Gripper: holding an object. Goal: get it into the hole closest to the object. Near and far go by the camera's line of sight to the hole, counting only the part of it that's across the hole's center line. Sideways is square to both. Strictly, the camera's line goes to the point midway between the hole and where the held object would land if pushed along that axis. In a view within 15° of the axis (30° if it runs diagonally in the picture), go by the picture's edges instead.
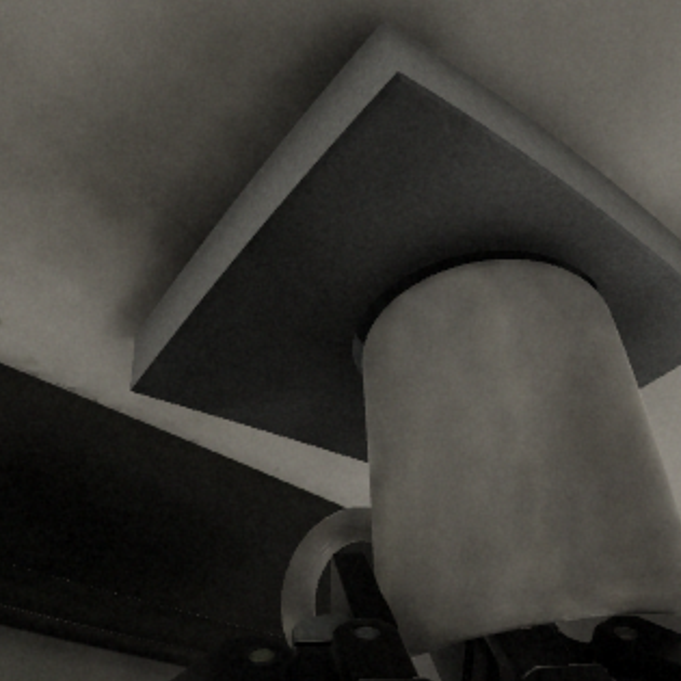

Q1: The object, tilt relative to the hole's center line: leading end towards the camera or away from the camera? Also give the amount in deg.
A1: towards, 1°
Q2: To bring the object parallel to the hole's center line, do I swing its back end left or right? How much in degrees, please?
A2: left, 1°
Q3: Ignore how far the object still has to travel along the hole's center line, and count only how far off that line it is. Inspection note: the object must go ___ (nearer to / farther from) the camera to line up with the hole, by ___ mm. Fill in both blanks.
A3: Farther from, 5 mm
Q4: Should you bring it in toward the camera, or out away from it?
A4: Out away from it
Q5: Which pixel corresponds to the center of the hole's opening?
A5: [483, 342]
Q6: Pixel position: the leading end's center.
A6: [485, 337]
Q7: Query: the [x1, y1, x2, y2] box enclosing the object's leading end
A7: [367, 254, 600, 401]
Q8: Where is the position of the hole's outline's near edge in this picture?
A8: [462, 254]
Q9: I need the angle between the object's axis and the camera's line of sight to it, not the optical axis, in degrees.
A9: 54°
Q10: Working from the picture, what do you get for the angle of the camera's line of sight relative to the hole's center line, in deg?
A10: 54°
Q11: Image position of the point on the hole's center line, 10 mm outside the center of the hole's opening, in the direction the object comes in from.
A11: [489, 374]
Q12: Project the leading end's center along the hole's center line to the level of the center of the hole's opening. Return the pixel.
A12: [484, 330]
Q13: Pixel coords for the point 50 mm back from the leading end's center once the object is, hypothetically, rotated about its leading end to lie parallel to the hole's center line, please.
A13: [521, 519]
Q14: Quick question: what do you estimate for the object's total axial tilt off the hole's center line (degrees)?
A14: 1°
